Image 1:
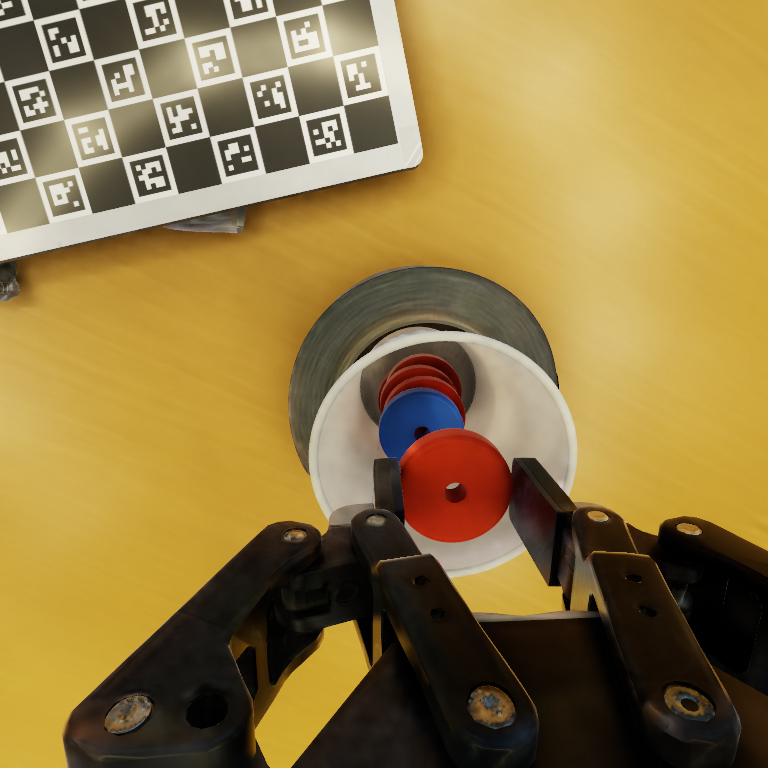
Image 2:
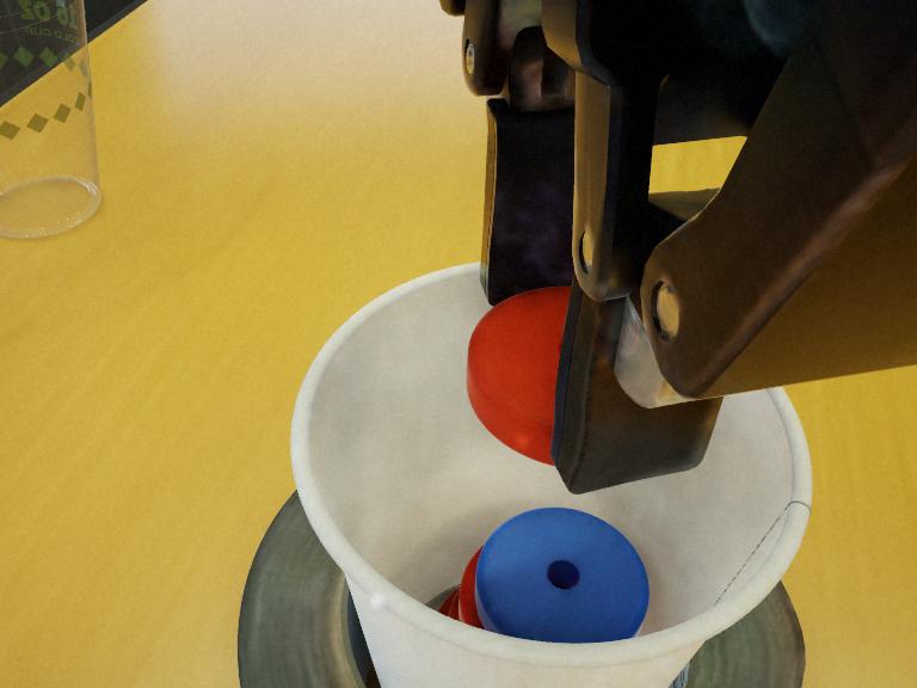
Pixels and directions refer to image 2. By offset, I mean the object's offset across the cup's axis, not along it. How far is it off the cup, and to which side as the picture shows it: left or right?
2.9 mm to the right

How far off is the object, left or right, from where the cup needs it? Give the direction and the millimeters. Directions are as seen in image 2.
2.9 mm right

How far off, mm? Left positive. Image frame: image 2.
-2.9 mm

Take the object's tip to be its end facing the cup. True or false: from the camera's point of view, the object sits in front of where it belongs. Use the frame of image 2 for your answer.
False

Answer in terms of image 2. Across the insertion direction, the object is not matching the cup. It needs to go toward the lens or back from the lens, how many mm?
Toward the lens, 3.6 mm.

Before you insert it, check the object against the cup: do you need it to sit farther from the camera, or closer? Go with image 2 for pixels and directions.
Closer
